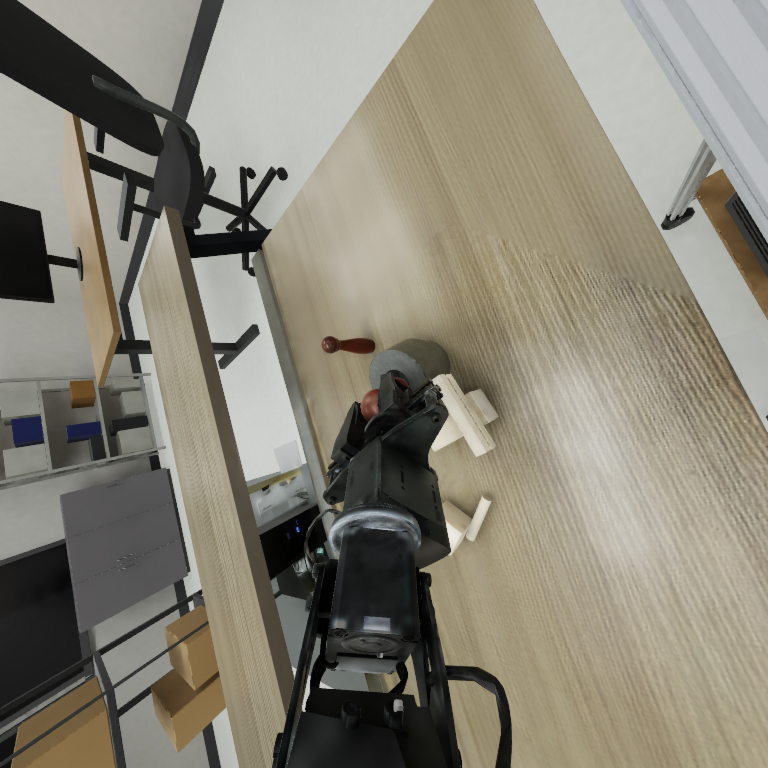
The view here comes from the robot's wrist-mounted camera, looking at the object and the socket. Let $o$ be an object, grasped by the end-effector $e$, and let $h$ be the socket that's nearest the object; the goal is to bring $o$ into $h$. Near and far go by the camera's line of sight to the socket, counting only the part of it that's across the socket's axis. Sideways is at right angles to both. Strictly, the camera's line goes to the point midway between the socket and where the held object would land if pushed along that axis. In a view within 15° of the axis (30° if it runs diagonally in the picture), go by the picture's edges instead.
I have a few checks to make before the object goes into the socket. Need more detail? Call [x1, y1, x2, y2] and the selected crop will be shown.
[330, 340, 430, 440]
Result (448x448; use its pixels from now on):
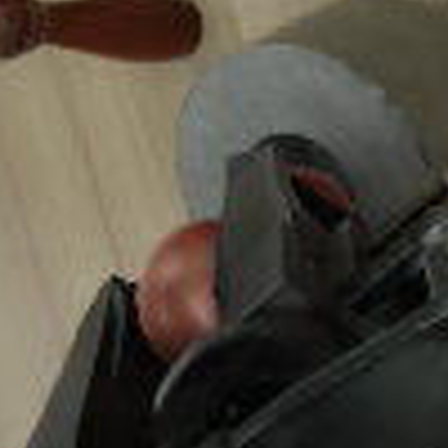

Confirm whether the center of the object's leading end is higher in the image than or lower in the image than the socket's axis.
lower

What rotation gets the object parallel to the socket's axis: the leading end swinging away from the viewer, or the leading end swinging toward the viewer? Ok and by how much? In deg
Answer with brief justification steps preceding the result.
If it were straight, the object would be seen about 41° from end-on
It's seen about 23° from end-on
Its rear end leans 41 - 23 = 18° toward the viewer, so its leading end points away from the viewer
So: toward, 18 degrees

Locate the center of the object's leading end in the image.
(303,222)

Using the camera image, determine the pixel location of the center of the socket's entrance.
(298,194)

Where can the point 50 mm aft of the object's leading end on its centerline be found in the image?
(214,305)

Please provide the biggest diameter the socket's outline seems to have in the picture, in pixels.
132 px

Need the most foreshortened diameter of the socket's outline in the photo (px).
100 px

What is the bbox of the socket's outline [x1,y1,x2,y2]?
[243, 133, 356, 254]

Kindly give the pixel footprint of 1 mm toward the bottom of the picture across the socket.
4.9

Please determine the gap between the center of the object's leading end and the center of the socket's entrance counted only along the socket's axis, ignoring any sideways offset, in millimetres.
6.9 mm

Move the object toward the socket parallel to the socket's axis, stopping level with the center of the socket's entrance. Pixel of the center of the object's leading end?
(320,208)
